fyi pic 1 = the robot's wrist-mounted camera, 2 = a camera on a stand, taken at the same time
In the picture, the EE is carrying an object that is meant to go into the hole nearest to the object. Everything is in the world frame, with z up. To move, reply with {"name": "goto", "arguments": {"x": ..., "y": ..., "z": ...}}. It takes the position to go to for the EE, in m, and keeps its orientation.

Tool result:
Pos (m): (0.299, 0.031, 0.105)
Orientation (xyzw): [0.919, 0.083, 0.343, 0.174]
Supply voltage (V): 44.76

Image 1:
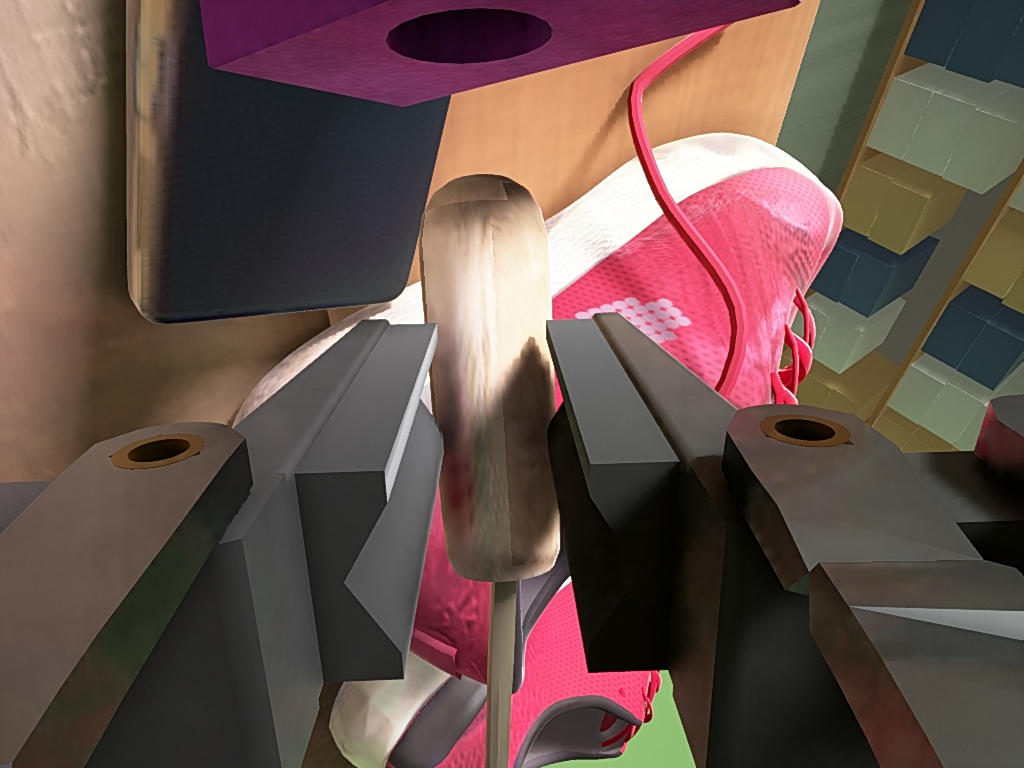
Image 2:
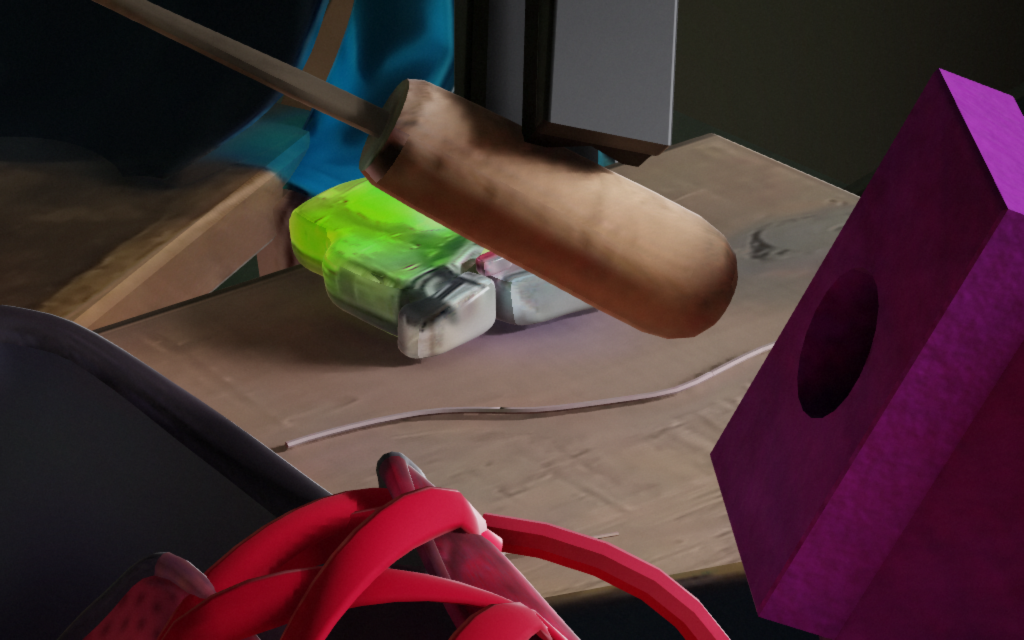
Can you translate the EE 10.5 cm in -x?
{"name": "goto", "arguments": {"x": 0.194, "y": 0.031, "z": 0.105}}
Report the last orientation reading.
[0.919, 0.083, 0.343, 0.174]
